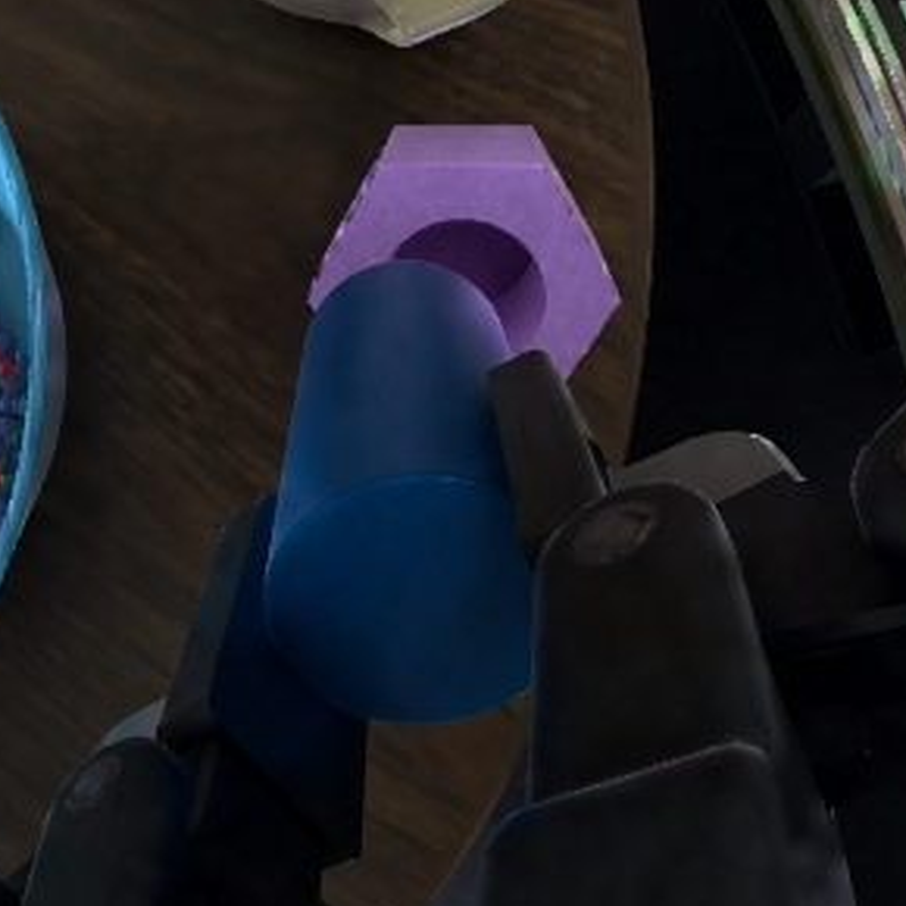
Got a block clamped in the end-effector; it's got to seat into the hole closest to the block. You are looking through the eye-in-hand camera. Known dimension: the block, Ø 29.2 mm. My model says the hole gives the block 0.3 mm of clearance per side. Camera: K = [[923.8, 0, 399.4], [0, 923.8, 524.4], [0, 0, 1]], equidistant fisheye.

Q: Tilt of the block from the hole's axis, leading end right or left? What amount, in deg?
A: 5 degrees left

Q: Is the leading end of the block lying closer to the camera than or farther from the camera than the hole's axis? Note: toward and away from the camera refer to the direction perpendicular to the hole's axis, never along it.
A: Closer

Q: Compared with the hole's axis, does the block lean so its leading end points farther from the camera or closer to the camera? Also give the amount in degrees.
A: 1 degree farther

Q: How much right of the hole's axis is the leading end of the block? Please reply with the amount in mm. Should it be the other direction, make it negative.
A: -8.3

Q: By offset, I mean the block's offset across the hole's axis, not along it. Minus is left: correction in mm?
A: 8.3 mm

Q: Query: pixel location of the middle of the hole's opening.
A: (462, 299)

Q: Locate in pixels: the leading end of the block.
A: (405, 354)

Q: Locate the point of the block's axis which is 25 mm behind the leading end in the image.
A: (410, 434)

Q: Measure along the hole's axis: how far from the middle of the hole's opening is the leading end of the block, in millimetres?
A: 32.6 mm

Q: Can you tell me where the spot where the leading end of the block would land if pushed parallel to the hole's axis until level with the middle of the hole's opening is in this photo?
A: (417, 280)
